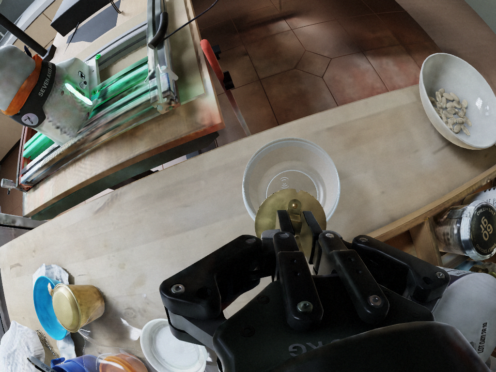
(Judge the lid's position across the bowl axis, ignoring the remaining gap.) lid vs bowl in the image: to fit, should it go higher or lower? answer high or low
high

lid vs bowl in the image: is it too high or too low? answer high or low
low

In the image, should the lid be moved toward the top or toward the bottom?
Top

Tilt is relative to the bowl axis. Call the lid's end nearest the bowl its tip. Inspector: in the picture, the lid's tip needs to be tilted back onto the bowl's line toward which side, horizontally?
Right

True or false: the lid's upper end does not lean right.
false

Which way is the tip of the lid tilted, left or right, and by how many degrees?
Left, 4.7 degrees

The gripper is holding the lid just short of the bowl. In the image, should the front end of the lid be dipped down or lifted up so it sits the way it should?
down

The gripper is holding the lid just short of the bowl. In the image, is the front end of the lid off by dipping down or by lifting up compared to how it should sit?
up

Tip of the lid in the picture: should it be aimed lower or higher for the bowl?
lower
